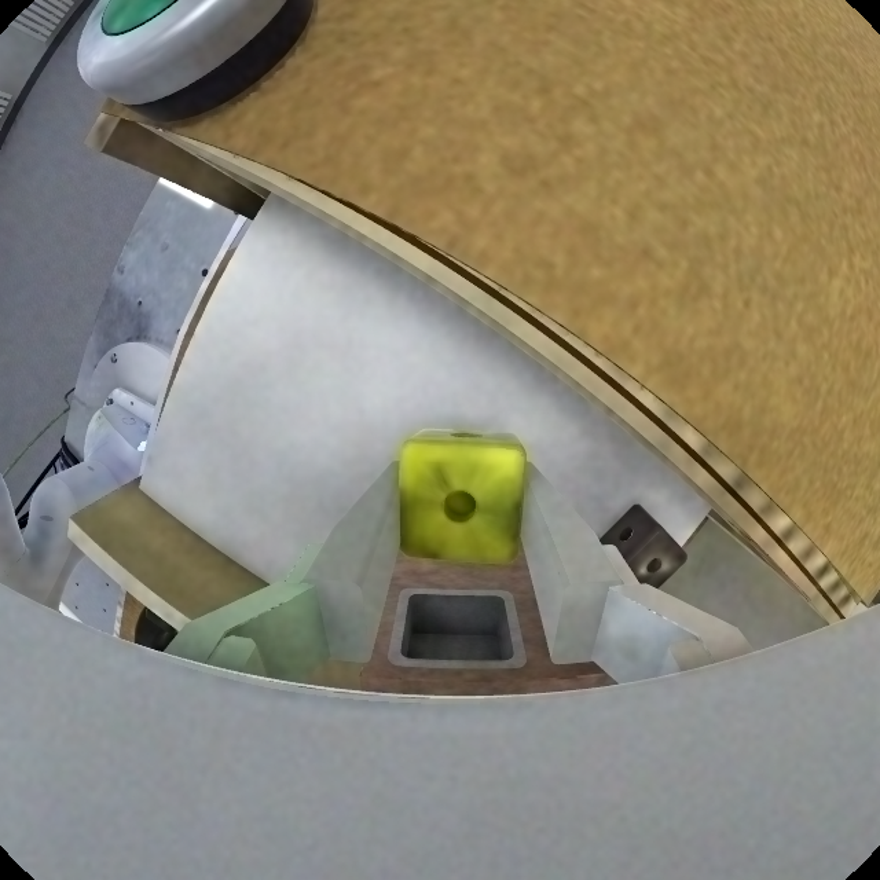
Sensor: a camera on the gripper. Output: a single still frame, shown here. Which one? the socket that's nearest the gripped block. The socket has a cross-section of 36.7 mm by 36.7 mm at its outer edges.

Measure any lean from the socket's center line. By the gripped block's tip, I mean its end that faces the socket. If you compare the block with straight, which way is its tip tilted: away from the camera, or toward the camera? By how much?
Toward the camera, 6 degrees
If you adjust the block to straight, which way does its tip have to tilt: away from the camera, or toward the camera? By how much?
Away from the camera, 6 degrees
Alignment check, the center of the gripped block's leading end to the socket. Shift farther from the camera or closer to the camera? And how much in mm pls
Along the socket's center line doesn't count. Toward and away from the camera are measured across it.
3 mm closer
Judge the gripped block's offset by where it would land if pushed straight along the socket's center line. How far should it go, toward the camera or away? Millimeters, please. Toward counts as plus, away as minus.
+3 mm
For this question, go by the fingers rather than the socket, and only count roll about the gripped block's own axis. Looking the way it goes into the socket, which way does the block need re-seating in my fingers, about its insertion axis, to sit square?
Counterclockwise
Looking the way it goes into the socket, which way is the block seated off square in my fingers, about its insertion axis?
Clockwise
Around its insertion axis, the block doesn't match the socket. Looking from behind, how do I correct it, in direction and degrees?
Counter-clockwise by 5°
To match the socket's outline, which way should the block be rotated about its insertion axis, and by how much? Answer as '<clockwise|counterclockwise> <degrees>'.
counterclockwise 5
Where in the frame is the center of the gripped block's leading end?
x=460, y=542
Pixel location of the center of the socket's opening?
x=457, y=624
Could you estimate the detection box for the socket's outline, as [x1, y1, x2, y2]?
[399, 593, 515, 660]
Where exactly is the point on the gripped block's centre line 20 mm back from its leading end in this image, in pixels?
x=464, y=483
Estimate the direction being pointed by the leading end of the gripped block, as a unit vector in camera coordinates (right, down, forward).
[-0.04, 0.99, 0.14]
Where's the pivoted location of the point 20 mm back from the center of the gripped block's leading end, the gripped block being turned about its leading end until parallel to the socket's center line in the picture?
x=463, y=485
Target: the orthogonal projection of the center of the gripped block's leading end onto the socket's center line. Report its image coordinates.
x=461, y=547
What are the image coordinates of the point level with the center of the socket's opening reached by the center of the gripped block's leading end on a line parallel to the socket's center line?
x=456, y=619
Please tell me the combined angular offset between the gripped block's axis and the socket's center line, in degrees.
6
